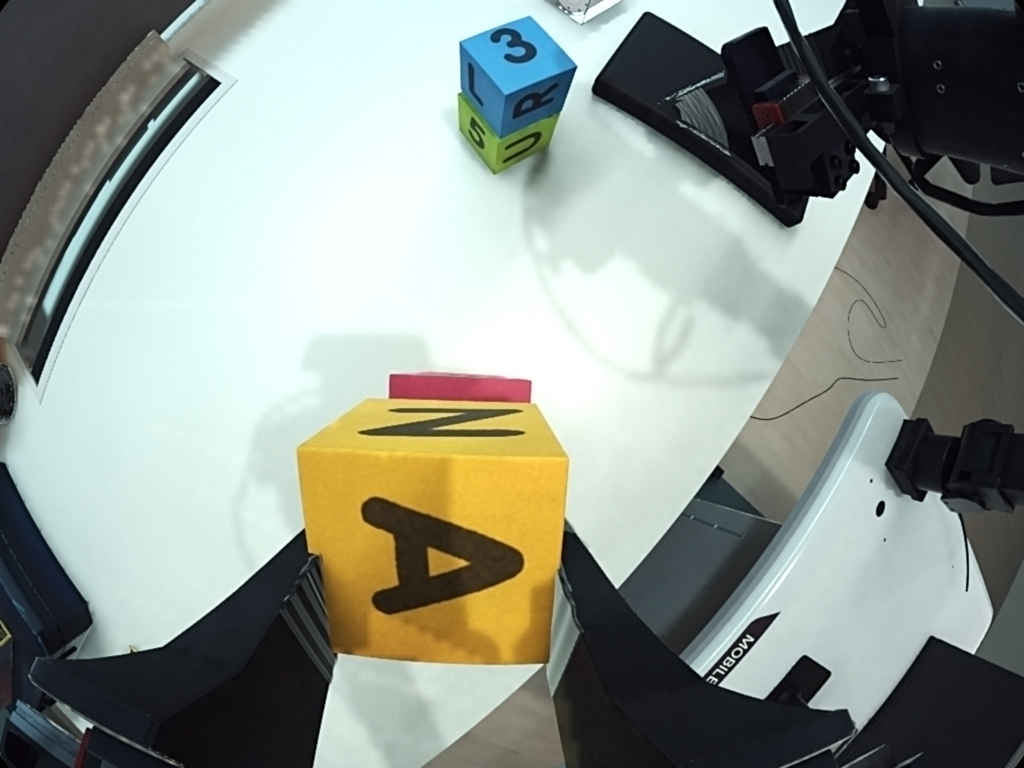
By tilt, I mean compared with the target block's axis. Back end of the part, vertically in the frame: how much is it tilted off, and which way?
7°, down
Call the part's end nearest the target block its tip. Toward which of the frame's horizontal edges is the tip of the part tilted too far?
Toward the top edge
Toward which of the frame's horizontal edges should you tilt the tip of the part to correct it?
Toward the bottom edge
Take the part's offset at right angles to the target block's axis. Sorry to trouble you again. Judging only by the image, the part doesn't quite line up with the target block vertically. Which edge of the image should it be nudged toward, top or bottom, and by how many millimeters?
Top, 5.5 mm
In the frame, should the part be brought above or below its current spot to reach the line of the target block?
Above
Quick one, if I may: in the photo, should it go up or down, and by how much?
Up, 5.5 mm
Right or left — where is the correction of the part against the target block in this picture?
Right
